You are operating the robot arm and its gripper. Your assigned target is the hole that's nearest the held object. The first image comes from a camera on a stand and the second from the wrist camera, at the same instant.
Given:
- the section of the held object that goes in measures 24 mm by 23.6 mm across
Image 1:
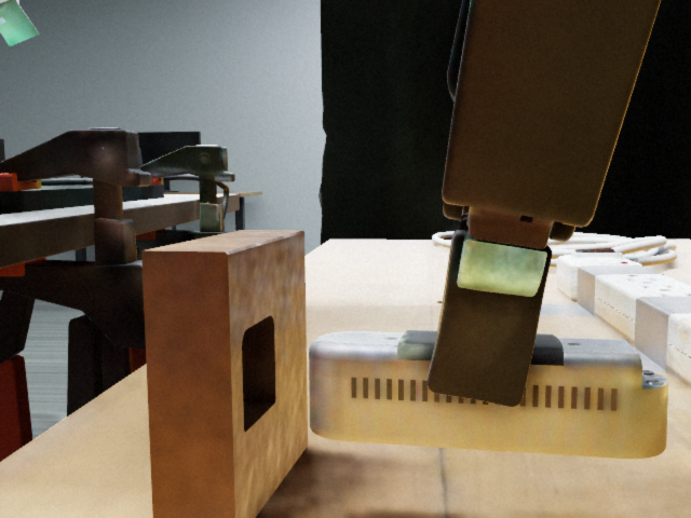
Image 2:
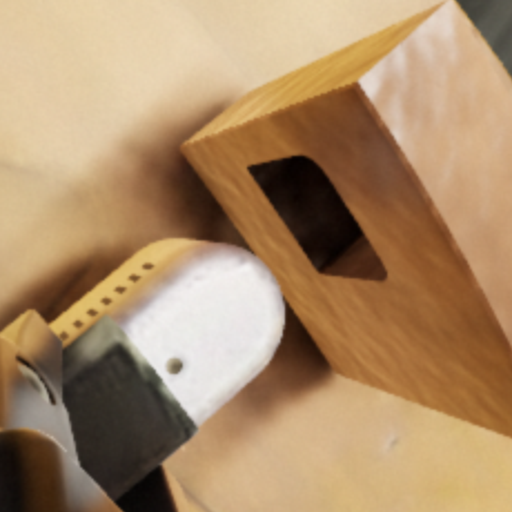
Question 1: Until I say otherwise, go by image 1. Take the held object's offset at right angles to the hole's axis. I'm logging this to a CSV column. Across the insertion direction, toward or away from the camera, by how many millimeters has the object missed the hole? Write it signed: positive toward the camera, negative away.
1
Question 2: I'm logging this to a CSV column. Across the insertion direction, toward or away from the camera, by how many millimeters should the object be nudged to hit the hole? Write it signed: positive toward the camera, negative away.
-1
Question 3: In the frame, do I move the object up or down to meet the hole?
up
